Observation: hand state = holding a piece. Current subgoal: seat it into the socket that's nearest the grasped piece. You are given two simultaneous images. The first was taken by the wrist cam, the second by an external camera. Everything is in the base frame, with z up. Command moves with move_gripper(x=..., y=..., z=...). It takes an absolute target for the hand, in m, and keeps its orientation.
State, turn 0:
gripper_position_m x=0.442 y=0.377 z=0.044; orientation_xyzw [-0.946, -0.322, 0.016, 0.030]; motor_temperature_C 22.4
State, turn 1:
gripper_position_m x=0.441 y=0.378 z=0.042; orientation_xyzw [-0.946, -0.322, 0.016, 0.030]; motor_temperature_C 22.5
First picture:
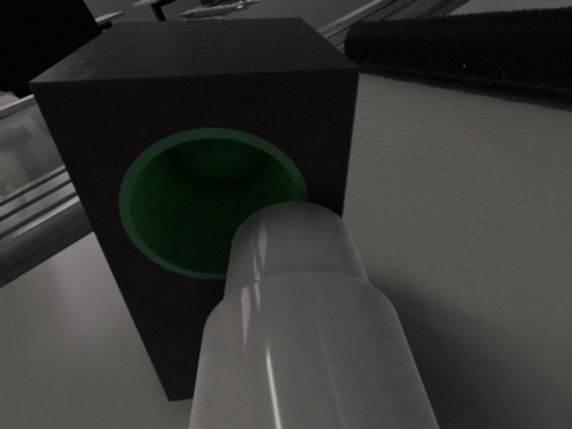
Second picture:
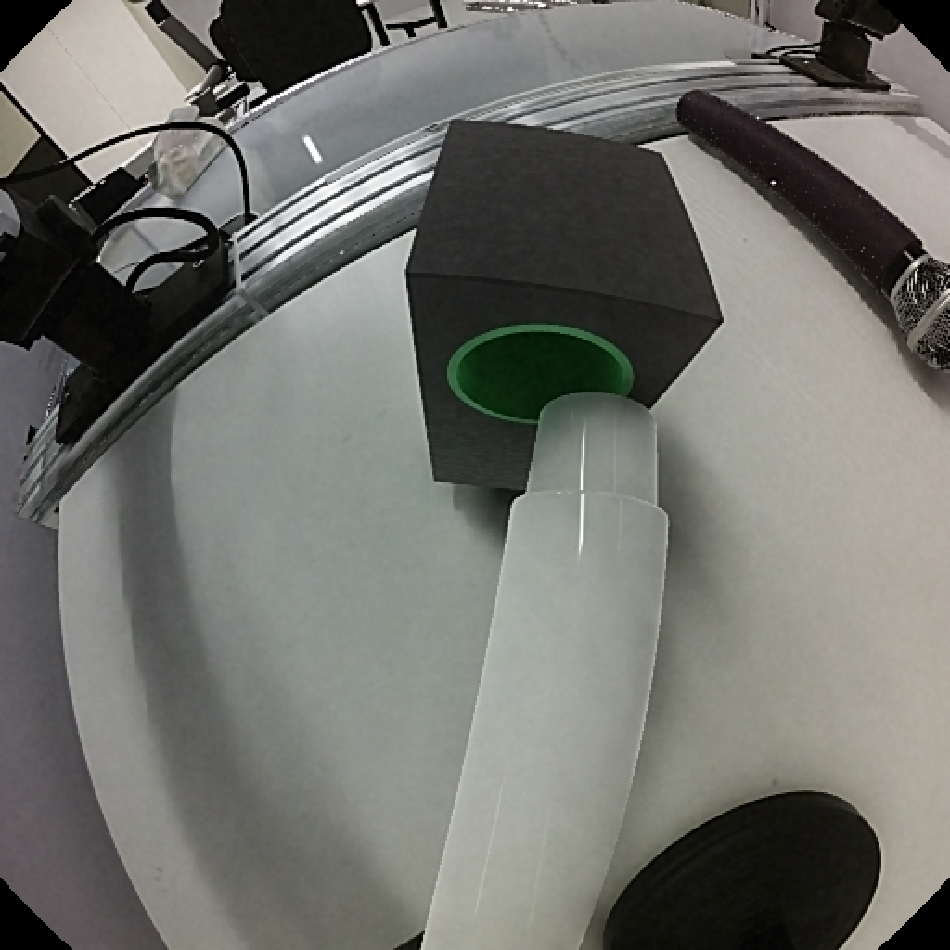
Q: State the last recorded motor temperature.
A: 22.5 C
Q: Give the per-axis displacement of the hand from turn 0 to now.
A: x=-0.001 y=0.001 z=-0.002
